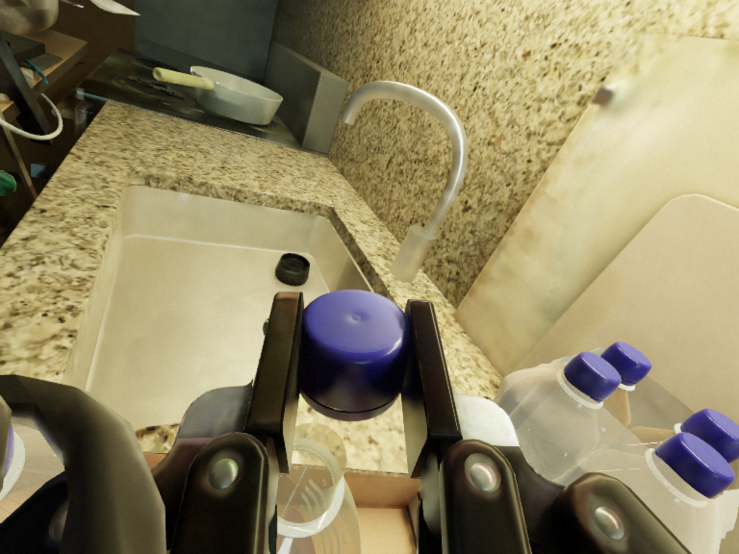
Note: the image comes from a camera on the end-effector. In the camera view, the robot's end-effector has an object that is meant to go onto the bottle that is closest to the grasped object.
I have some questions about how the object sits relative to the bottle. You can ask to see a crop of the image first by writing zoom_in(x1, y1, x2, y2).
zoom_in(200, 280, 470, 550)
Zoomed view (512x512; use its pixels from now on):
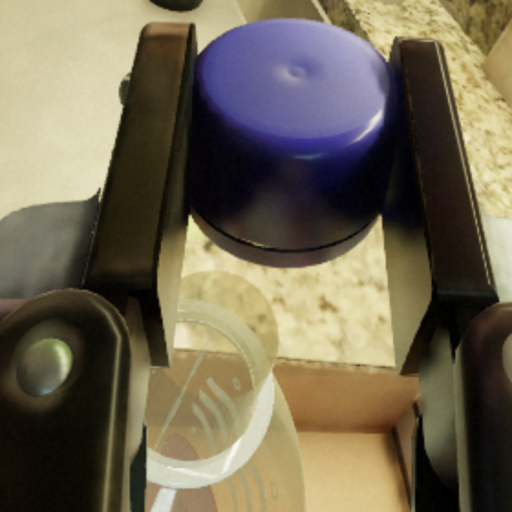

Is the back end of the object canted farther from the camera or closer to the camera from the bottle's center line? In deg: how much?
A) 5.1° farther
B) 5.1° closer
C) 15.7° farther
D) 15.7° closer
B

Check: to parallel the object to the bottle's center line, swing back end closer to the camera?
No

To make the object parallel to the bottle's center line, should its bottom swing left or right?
Left

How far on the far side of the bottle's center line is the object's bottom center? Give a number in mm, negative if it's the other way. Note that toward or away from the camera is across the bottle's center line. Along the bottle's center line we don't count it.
1.4

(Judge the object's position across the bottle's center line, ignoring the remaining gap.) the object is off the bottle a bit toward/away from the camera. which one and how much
away, 1.4 mm

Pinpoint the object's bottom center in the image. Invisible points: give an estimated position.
[284, 184]

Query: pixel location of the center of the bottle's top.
[216, 328]

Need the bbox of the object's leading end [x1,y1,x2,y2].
[183, 116, 382, 272]

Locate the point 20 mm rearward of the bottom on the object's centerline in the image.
[296, 81]

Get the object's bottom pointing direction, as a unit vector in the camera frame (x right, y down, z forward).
[-0.11, 0.84, 0.53]

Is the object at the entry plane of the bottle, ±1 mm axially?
No

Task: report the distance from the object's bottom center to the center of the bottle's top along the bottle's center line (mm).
36.2 mm

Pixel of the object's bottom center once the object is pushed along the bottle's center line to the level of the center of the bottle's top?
[217, 320]

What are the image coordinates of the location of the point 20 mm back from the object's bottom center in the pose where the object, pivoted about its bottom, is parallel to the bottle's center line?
[332, 86]
